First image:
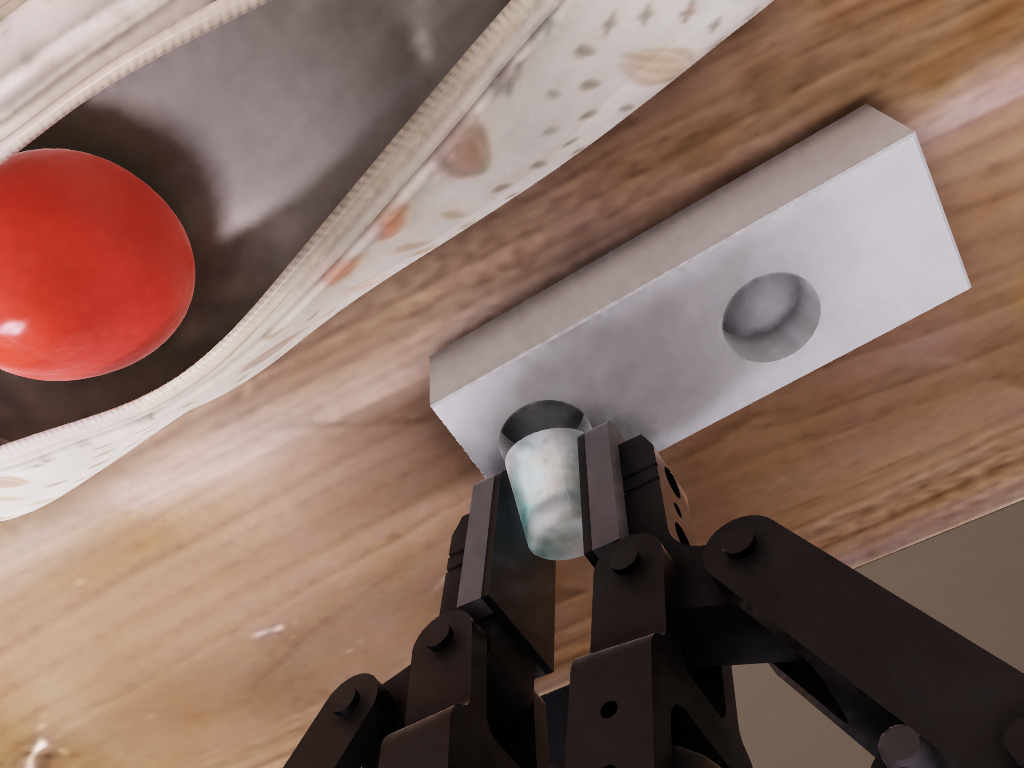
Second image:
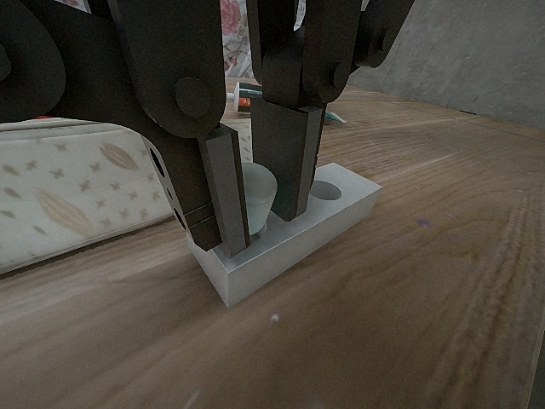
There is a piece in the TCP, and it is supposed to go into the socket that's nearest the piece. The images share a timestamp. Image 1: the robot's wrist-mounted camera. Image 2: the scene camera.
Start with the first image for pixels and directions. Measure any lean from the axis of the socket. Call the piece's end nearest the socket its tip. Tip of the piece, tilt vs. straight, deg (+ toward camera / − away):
22°
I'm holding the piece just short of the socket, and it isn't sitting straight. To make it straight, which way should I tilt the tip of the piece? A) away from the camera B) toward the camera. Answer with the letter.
A
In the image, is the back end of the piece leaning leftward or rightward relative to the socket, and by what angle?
Rightward, 2°
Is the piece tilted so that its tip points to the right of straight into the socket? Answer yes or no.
no
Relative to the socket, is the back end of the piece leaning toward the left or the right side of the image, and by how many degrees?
Toward the right side, 2 degrees
